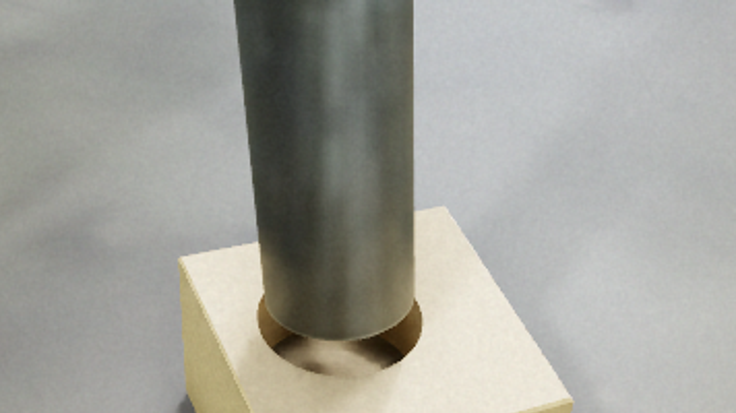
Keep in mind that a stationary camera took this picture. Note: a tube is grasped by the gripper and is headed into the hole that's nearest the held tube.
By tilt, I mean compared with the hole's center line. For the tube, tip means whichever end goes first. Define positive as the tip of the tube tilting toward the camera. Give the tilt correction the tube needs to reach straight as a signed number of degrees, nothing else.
-5.2
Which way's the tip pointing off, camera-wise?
Toward the camera.
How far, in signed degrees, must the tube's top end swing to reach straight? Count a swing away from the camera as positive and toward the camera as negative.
-5.2°
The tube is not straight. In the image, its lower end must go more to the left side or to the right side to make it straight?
left
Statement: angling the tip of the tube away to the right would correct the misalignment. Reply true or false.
false
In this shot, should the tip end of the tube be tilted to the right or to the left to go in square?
It should be tilted to the left.
